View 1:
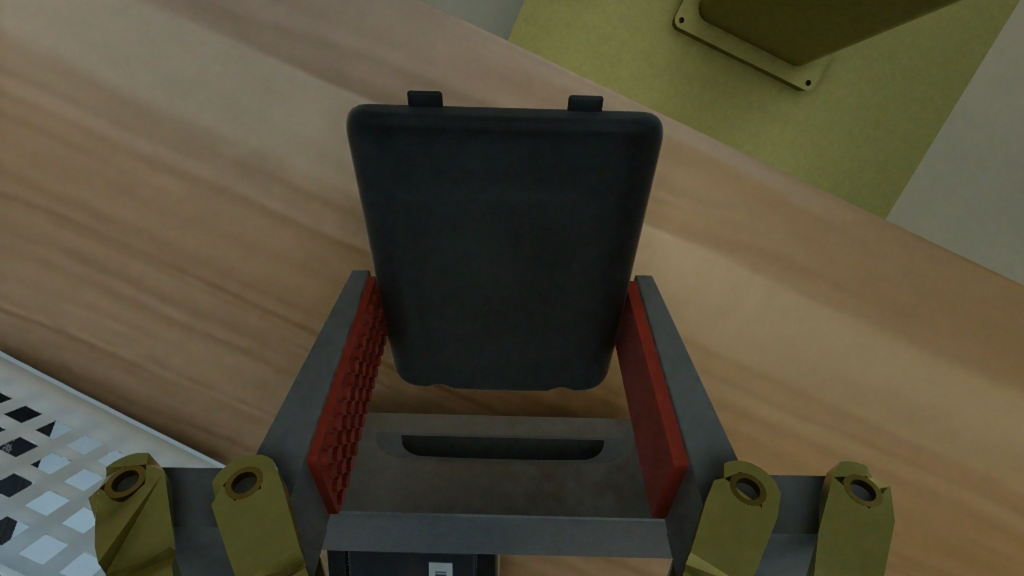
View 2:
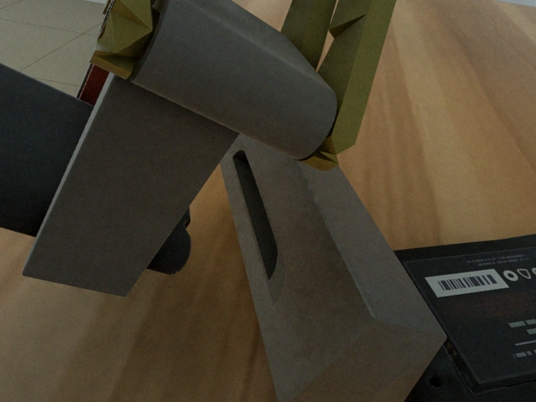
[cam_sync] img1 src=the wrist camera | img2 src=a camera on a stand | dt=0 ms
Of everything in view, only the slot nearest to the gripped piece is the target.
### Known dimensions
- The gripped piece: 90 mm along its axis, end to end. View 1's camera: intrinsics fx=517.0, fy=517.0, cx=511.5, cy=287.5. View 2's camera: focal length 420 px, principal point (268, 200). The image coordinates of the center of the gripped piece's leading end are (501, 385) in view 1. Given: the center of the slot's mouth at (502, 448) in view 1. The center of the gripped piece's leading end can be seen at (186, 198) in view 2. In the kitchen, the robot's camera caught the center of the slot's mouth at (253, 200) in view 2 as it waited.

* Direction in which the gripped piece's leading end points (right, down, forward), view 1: [-0.02, 0.74, 0.67]
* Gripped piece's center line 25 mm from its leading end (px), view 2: (112, 169)
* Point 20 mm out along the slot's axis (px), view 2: (201, 181)
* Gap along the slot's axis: 22 mm
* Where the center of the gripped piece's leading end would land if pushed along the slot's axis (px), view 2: (242, 217)
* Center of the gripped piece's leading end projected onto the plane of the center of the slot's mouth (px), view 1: (500, 427)

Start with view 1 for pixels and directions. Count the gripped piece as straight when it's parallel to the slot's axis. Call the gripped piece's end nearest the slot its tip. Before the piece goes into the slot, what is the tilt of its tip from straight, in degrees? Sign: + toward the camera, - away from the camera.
-3°

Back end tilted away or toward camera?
toward

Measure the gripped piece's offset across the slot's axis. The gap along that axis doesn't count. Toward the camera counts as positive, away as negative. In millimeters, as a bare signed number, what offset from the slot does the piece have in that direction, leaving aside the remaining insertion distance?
-8

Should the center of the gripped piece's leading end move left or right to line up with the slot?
Right

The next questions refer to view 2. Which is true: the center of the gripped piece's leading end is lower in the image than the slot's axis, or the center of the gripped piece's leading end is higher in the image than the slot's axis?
Lower

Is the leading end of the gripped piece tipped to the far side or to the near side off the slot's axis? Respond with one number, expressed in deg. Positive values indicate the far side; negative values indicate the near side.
2

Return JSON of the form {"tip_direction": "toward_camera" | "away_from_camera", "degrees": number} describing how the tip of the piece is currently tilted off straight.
{"tip_direction": "away_from_camera", "degrees": 2}
